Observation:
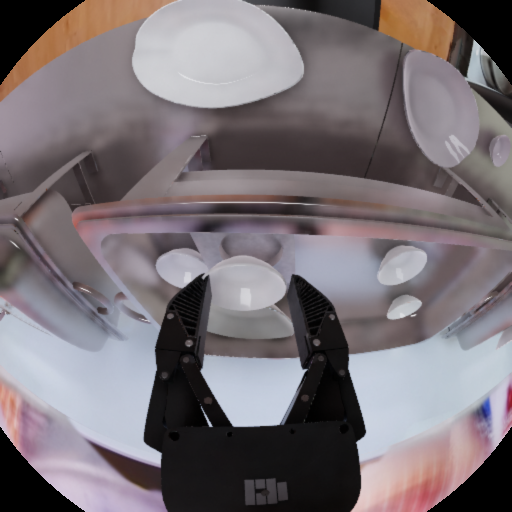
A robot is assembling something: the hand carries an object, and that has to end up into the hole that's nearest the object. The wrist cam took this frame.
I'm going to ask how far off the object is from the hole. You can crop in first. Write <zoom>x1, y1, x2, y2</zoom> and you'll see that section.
<zoom>170, 200, 300, 330</zoom>
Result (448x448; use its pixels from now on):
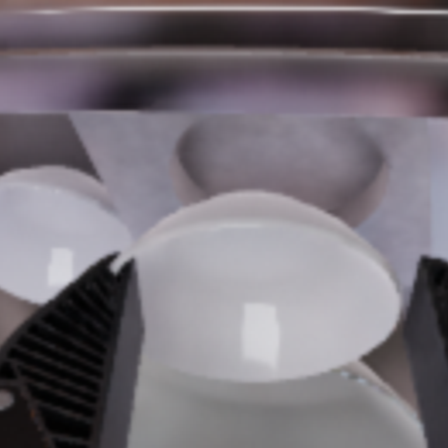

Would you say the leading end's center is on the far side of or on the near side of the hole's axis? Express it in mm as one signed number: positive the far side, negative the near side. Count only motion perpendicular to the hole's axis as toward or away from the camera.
5.8

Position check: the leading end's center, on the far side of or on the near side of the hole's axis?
Far side

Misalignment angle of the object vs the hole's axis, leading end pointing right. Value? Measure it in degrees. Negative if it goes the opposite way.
-3.3
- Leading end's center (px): (252, 236)
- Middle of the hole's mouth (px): (278, 180)
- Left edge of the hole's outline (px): (169, 172)
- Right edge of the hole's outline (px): (387, 188)
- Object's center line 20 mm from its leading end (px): (251, 303)
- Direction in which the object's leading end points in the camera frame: [-0.03, -0.76, 0.65]
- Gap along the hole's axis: 14.3 mm
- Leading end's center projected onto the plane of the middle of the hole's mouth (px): (256, 193)
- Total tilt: 3.3°
